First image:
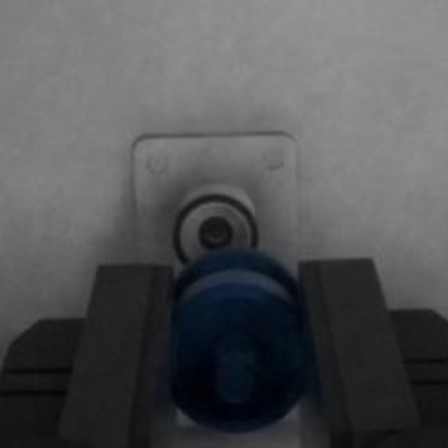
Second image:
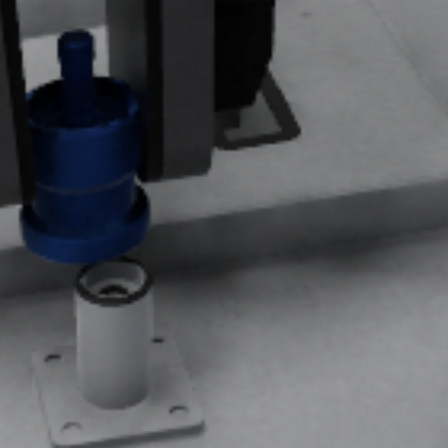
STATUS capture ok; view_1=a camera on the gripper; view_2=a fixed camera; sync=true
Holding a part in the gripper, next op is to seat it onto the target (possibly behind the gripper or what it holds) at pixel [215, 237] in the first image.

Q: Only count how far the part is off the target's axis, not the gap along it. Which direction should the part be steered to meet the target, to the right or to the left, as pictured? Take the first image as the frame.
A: It should be steered to the left.
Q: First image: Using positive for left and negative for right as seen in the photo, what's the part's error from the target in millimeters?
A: -1.8 mm
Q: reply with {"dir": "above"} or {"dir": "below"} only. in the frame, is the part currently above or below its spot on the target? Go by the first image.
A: {"dir": "below"}
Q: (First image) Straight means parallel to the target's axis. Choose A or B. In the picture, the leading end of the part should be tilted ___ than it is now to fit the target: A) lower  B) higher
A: A
